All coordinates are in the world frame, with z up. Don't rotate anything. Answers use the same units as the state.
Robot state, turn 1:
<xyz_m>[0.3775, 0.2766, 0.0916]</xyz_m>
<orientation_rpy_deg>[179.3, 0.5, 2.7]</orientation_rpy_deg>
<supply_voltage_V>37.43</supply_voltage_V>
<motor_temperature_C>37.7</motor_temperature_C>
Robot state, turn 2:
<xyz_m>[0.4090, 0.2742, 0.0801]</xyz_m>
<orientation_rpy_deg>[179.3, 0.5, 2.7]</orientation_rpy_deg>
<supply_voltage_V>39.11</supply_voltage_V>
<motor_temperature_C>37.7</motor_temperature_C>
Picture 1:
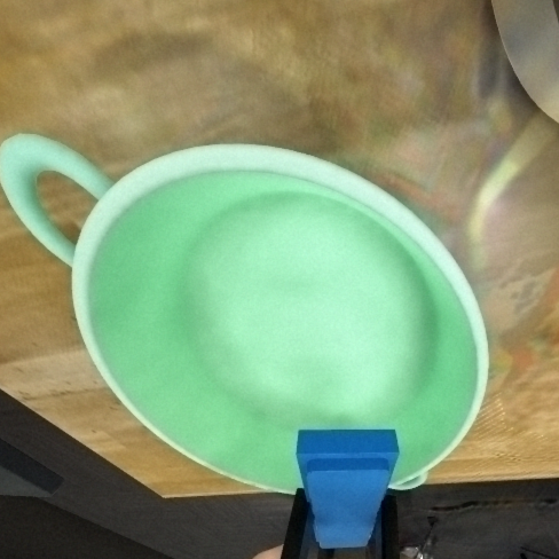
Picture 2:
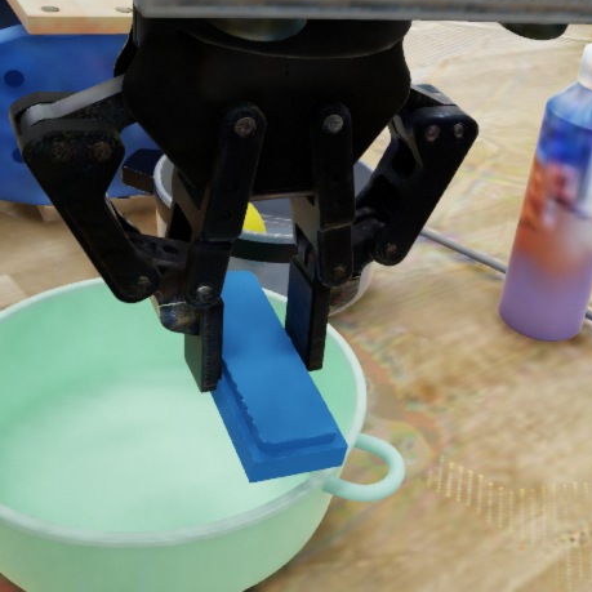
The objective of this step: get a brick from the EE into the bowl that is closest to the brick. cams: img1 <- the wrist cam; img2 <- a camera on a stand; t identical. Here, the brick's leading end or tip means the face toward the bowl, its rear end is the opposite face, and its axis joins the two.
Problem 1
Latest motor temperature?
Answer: 37.7 C
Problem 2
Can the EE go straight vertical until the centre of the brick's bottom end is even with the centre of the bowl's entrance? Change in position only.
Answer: [0.0000, 0.0000, -0.0202]
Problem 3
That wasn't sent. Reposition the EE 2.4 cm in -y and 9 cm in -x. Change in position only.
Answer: [-0.0900, -0.0240, 0.0000]
